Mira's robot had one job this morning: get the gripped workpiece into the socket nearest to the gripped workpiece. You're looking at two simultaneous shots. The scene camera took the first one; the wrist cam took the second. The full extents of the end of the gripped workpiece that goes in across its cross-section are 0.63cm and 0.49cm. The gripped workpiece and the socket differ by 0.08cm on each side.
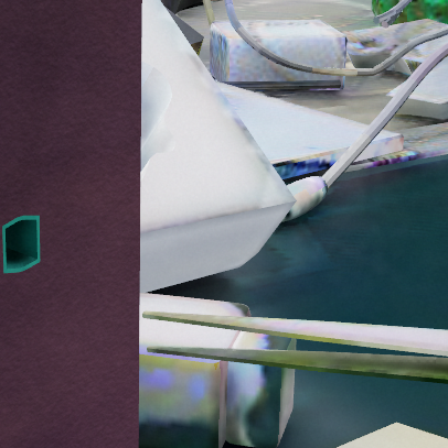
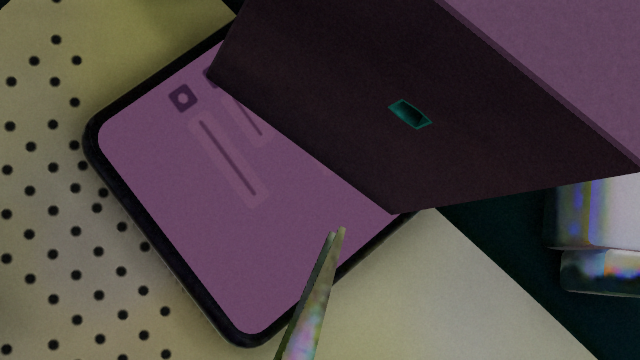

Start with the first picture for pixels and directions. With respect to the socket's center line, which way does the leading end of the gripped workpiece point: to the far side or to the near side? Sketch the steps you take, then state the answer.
If it were straight, the gripped workpiece would be seen about 50° from end-on
It's seen about 57° from end-on
Its tail end leans 57 - 50 = 7° to the far side, so its leading end points to the near side
Answer: Near side

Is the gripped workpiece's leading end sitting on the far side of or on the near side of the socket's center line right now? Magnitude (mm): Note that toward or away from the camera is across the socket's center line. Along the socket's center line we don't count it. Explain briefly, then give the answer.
The first picture: leading end at (146, 331), socket at (21, 243)
The second picture: leading end at (337, 229), socket at (409, 114)
Let g be the gap along the axis, d the offset away from the first picture's camera, and s the offset downward in the first picture
s ≈ 5.7 mm
In the first picture it looks 21.9 mm out along the axis: 0.69 g + 0.72 d - 0.01 s = 21.9
In the second picture it looks 0.6 mm across the axis (right is positive): 0.74 d - 0.68 s = 0.6
Solving: g = 25.5 mm, d = 6.0 mm
Answer: Far side, 6.0 mm

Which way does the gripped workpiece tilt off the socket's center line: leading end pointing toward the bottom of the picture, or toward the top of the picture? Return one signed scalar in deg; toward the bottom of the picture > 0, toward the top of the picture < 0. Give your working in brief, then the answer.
Leading end at (146, 331)
30 mm back along its center line: (328, 346)
If it were straight, that would be at (304, 394)
The difference has a component of 53.1 px toward the top of the picture
At about 7.32 px/mm, that's 53.1 / 7.32 = 7.3 mm
Its tail end leans asin(7.3 / 30) = 14° that way, so its leading end points toward the bottom of the picture
Answer: 14

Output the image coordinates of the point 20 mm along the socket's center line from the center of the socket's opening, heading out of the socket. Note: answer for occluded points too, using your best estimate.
(109, 276)

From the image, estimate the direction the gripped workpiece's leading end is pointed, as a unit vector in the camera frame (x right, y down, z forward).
[-0.85, -0.04, 0.52]

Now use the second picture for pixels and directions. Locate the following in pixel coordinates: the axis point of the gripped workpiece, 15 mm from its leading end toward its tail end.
(313, 300)

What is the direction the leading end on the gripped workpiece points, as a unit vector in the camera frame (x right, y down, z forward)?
[0.32, -0.88, 0.35]

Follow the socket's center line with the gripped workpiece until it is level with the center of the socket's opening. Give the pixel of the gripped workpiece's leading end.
(403, 128)

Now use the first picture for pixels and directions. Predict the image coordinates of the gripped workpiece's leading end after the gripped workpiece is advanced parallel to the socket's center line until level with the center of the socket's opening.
(34, 287)
